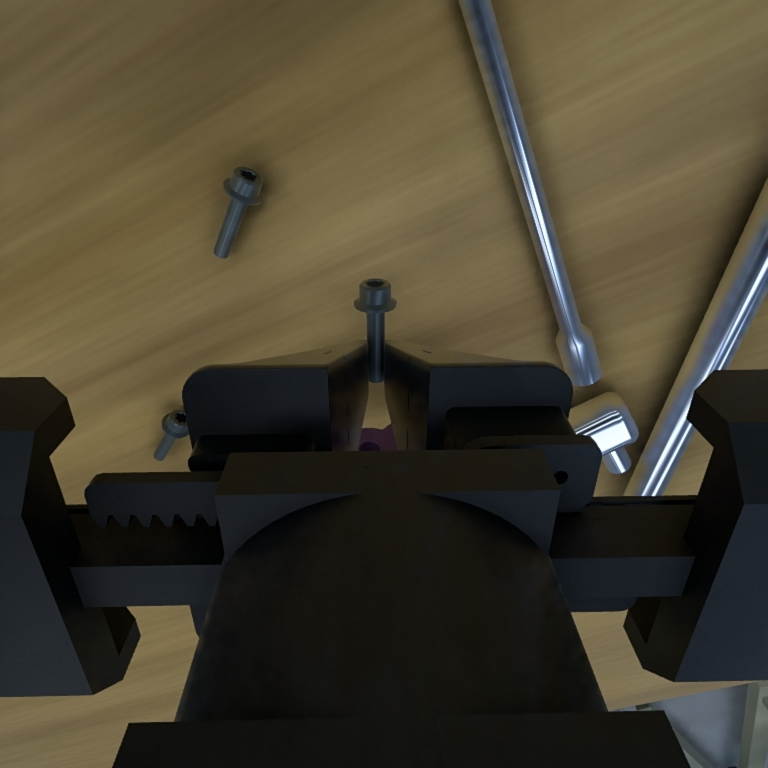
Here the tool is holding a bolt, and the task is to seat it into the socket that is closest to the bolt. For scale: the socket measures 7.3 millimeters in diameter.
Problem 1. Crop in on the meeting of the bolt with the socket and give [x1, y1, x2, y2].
[250, 240, 490, 480]
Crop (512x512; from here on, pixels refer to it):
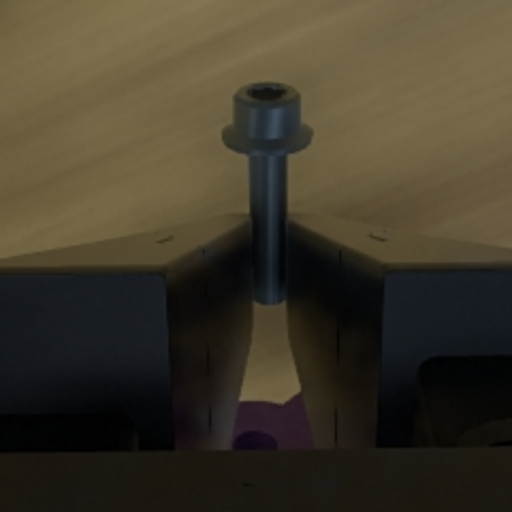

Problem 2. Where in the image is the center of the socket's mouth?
(255, 446)

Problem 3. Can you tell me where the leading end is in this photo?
(269, 296)

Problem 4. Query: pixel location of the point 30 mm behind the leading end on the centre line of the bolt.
(267, 112)

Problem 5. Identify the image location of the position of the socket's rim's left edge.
(232, 445)

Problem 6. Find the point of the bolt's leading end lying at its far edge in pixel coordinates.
(270, 287)

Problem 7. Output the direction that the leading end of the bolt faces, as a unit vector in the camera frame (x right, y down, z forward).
[0.01, 0.86, 0.51]

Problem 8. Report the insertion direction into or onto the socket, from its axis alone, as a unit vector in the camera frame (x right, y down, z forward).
[-0.03, 0.80, 0.60]

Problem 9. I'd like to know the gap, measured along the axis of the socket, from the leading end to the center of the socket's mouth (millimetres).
25 mm

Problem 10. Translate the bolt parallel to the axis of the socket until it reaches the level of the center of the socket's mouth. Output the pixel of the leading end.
(265, 417)

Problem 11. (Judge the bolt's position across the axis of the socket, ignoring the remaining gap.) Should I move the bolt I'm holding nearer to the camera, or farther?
I should move it nearer.

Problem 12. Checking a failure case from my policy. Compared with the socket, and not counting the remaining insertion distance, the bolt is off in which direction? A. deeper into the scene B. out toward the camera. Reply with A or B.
A

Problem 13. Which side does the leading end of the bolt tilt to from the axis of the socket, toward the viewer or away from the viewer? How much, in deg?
Toward, 6°

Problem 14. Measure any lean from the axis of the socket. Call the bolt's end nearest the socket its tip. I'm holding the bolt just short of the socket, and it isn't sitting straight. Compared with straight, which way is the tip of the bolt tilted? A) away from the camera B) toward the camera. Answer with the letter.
B

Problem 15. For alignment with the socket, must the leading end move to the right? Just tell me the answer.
No

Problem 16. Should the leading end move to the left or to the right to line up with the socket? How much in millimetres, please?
Left, 2 mm

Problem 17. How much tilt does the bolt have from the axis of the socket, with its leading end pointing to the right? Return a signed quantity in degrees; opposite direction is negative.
2

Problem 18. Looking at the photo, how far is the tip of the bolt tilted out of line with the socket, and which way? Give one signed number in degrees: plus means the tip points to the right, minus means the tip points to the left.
2°

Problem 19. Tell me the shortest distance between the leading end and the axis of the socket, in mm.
7 mm
